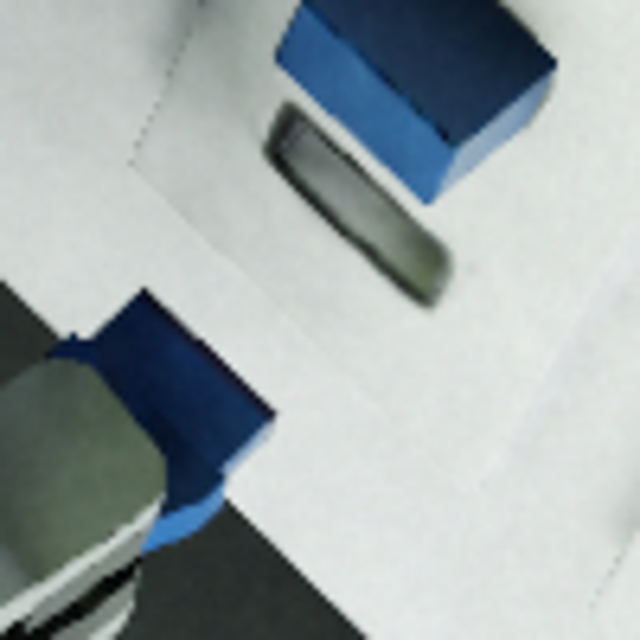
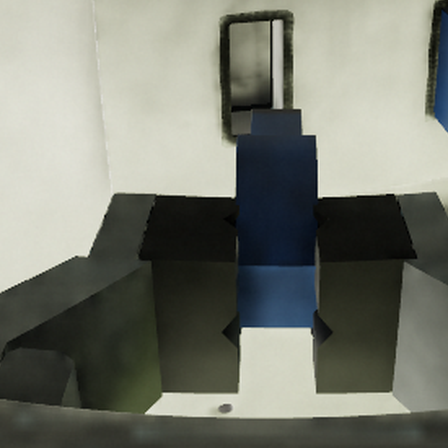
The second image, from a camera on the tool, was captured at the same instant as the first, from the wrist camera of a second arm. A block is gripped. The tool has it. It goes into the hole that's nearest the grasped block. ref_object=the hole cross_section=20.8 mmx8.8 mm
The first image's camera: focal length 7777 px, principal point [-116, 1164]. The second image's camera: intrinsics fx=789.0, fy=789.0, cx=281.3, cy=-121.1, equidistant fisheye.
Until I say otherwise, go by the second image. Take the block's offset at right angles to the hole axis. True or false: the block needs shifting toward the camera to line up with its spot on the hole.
True
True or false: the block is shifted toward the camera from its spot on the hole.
False
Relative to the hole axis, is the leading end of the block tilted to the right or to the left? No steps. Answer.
Right
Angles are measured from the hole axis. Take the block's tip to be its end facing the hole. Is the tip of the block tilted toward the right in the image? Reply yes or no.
yes
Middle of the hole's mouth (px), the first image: [358, 207]
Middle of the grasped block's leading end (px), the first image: [208, 360]
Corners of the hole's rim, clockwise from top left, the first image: [294, 112], [445, 258], [421, 301], [272, 157]
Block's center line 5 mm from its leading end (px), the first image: [172, 394]
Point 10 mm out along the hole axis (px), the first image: [290, 264]
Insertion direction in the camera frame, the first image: [0.69, -0.60, 0.40]
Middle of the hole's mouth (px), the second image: [257, 80]
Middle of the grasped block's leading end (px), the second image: [275, 166]
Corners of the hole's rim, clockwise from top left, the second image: [228, 23], [284, 19], [283, 132], [231, 137]
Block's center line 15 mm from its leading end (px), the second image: [275, 234]
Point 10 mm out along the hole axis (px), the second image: [269, 109]
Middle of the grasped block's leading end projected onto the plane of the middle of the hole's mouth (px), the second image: [246, 90]
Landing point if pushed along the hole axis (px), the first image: [366, 228]
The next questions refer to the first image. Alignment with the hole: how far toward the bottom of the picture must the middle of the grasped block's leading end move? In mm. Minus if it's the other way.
-2
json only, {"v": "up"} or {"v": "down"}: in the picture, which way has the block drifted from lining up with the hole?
{"v": "down"}
